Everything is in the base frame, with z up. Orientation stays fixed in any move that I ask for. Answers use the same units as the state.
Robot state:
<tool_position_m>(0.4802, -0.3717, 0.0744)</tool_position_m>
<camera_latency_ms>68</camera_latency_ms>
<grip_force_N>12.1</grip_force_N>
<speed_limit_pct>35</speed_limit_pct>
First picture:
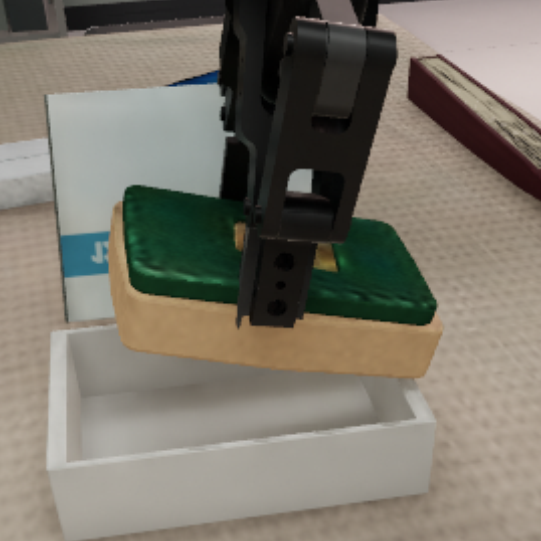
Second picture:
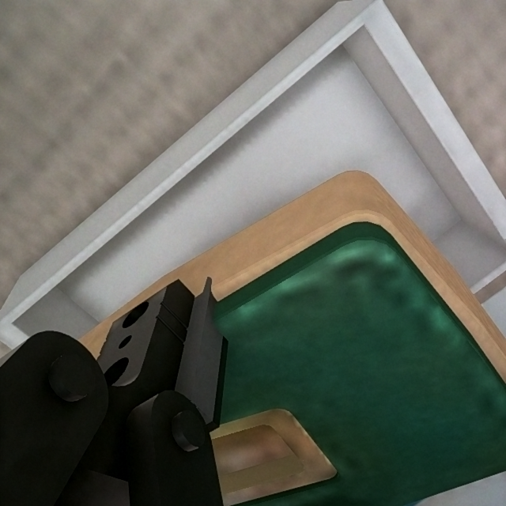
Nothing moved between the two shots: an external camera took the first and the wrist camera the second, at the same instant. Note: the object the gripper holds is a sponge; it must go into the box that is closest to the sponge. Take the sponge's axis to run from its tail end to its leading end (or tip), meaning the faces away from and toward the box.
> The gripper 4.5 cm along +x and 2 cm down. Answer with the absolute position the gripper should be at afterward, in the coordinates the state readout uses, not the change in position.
(0.5252, -0.3717, 0.0544)
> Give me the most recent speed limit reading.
35%
